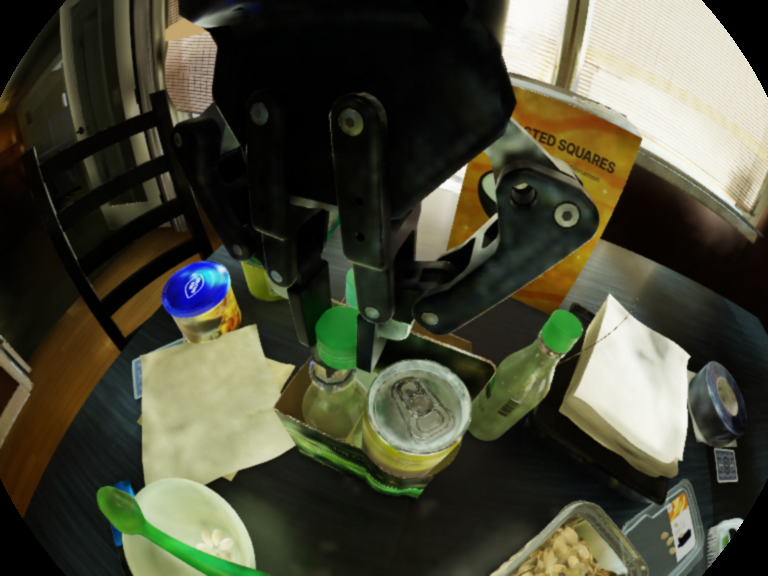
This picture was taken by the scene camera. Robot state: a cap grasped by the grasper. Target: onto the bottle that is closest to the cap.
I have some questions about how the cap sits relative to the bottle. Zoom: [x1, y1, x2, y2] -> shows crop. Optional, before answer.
[290, 270, 430, 410]
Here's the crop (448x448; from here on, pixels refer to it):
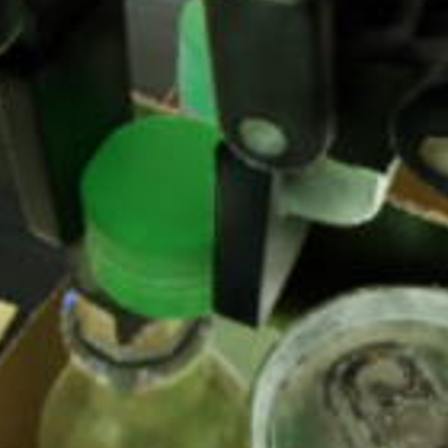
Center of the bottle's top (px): (130, 261)
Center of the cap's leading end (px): (174, 253)
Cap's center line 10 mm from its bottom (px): (172, 213)
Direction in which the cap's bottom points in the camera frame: [-0.08, 0.73, 0.68]
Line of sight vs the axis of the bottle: 34 degrees
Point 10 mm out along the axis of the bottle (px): (126, 223)
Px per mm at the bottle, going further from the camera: 5.3
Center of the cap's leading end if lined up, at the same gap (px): (129, 250)
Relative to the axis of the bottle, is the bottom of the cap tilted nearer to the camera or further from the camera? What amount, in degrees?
0 degrees
